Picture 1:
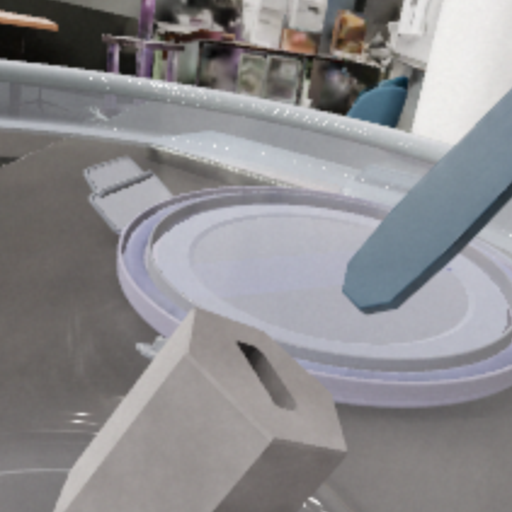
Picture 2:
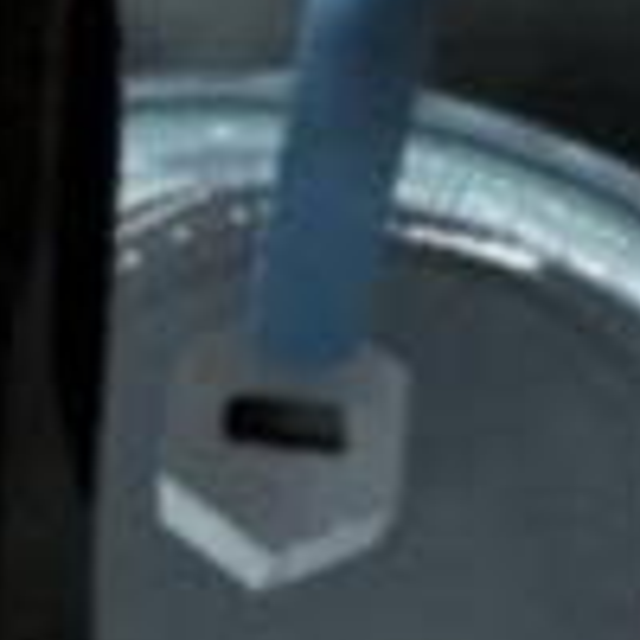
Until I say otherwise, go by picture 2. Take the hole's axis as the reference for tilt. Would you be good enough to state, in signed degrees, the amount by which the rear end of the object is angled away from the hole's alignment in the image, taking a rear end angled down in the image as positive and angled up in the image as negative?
-9.5°

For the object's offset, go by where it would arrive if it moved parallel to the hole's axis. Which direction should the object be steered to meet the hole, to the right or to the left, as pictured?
It should be steered to the left.

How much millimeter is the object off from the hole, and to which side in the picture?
0.8 mm to the right

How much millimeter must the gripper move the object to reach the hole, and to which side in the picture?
0.8 mm to the left

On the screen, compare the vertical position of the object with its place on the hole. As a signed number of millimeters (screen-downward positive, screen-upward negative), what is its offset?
-3.7 mm
